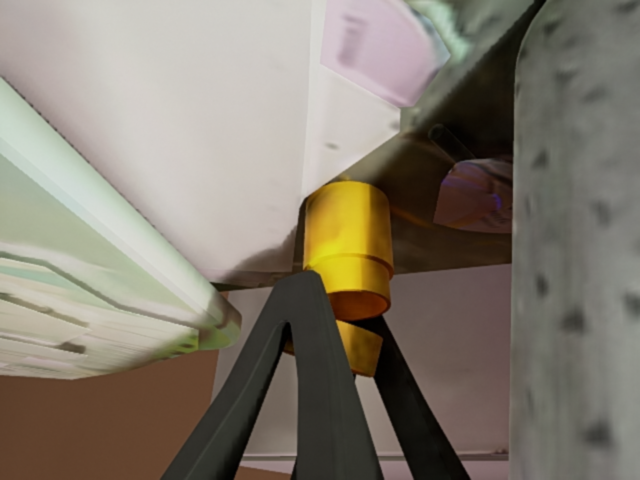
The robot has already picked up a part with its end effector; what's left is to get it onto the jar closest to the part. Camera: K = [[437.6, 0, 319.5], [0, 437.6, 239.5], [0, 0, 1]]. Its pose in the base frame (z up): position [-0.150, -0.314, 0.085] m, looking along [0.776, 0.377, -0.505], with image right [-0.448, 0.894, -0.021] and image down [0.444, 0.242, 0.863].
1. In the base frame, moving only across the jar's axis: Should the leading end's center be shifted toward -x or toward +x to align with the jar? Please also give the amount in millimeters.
5.2 mm -x
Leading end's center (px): (335, 326)

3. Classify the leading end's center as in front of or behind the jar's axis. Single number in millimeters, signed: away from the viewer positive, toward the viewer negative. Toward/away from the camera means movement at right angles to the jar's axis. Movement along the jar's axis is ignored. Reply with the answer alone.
3.8

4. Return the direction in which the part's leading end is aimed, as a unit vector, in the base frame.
[-0.30, 0.13, -0.94]

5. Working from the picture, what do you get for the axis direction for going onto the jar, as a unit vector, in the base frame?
[0.00, 0.00, -1.00]

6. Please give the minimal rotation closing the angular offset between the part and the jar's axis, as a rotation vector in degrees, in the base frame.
[-8, -18, 0]

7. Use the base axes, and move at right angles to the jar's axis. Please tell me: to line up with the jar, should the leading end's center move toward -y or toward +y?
+y
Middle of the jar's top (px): (348, 306)

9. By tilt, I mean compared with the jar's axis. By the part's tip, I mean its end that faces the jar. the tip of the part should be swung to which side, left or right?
left

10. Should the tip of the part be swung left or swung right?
It should be swung left.
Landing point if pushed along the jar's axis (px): (335, 310)

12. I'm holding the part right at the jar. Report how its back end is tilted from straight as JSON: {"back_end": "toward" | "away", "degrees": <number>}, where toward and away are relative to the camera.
{"back_end": "away", "degrees": 12}
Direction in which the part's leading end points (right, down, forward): [0.27, -0.92, 0.29]
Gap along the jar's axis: 4.8 mm
